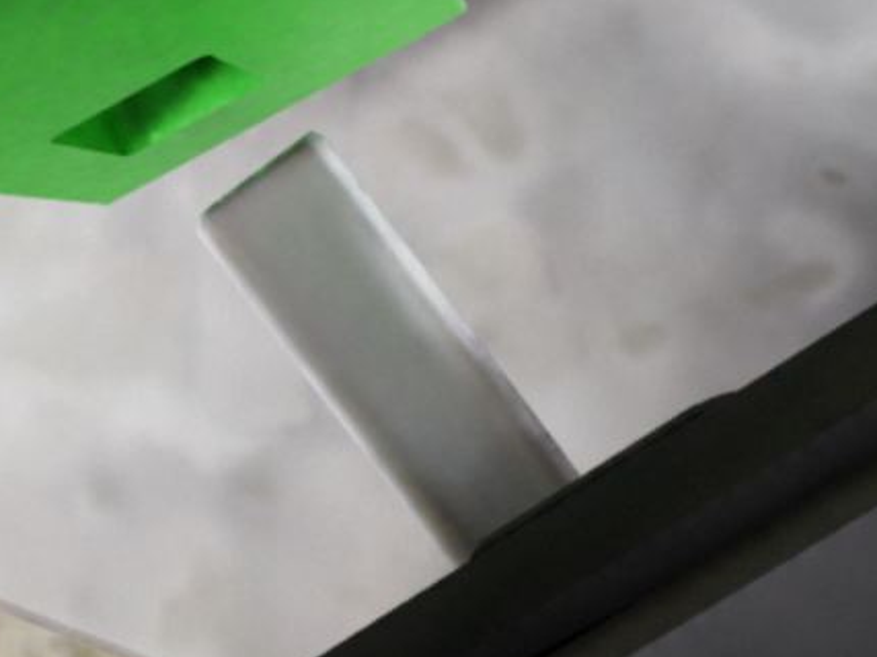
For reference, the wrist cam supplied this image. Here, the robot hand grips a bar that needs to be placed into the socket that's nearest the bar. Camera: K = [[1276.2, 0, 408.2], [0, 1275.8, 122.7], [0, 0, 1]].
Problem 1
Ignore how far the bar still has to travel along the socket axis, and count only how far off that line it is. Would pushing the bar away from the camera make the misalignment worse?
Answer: Yes
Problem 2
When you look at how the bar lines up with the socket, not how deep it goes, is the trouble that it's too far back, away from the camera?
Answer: Yes
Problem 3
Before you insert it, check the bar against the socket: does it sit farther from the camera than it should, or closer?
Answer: Farther
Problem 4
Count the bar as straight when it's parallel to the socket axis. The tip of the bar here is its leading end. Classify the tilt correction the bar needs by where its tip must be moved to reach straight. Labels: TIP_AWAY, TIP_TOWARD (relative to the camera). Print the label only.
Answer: TIP_AWAY
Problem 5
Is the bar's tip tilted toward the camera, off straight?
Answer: Yes.
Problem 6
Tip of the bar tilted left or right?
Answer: Left
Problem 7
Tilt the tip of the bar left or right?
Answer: Right
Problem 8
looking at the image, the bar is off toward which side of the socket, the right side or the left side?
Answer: the right side
